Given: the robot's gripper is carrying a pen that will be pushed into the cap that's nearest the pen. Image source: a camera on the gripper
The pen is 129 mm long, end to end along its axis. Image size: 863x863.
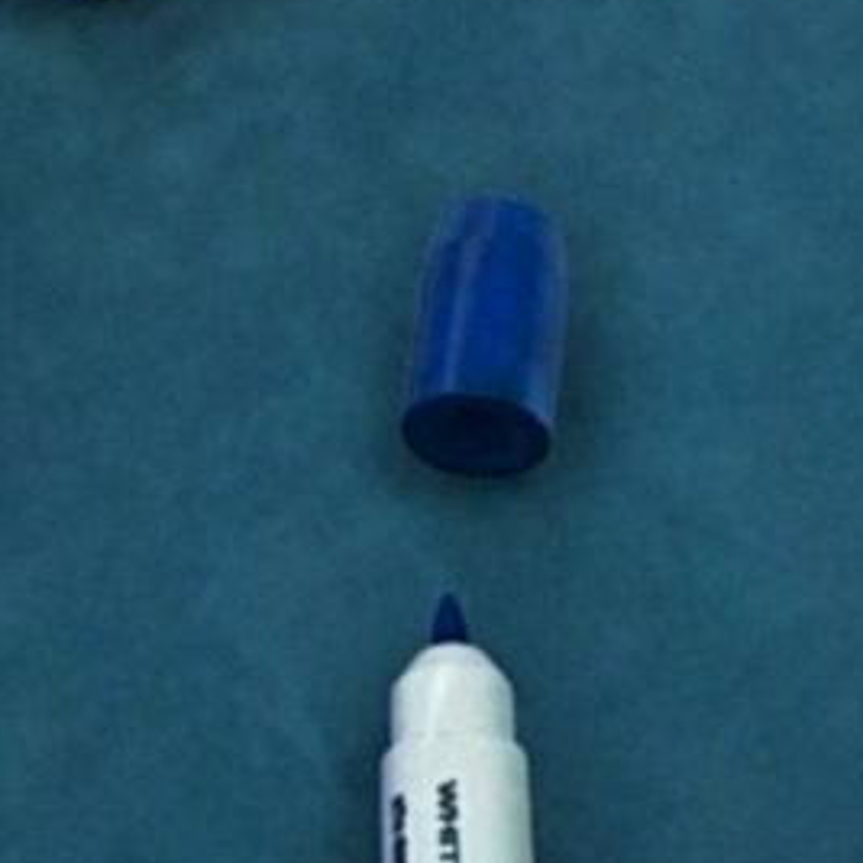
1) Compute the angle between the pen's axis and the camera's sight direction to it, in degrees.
58

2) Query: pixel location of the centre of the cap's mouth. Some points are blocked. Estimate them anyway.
(475,439)

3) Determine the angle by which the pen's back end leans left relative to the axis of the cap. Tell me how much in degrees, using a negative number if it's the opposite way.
-8

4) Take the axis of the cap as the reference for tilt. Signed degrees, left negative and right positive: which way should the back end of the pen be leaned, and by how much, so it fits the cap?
-8°

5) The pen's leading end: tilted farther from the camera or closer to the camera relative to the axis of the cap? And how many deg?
8° farther

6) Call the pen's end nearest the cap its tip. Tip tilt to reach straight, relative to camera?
8° toward the camera.

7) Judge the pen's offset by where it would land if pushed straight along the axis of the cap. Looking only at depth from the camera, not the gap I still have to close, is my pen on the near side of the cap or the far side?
It's on the near side.

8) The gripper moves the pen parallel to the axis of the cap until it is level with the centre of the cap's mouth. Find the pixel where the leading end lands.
(472,401)

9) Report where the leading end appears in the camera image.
(448,599)

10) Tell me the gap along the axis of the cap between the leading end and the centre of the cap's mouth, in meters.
0.0256
